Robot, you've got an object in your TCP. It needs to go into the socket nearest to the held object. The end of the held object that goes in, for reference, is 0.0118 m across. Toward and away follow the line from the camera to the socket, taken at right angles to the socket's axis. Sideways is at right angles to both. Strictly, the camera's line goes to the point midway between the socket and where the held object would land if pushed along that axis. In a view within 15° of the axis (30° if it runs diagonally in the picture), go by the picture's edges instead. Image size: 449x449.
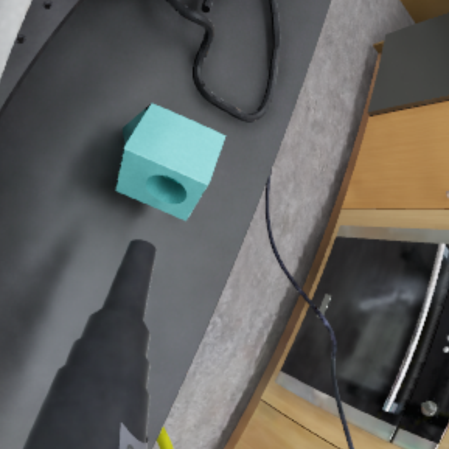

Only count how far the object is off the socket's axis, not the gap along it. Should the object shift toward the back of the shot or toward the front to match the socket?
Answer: Toward the back
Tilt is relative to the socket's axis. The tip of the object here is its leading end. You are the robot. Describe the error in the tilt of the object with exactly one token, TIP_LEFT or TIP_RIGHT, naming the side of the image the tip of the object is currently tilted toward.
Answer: TIP_LEFT
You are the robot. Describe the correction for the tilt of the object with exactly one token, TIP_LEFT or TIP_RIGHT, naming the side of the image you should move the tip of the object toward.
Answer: TIP_RIGHT
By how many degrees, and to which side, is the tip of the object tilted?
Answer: 5° to the left
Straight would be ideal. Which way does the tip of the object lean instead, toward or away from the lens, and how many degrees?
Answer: Away from the lens, 6°
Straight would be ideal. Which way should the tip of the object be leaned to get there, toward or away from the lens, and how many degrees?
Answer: Toward the lens, 6°
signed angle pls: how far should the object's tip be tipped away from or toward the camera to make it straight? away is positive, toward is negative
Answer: -6°
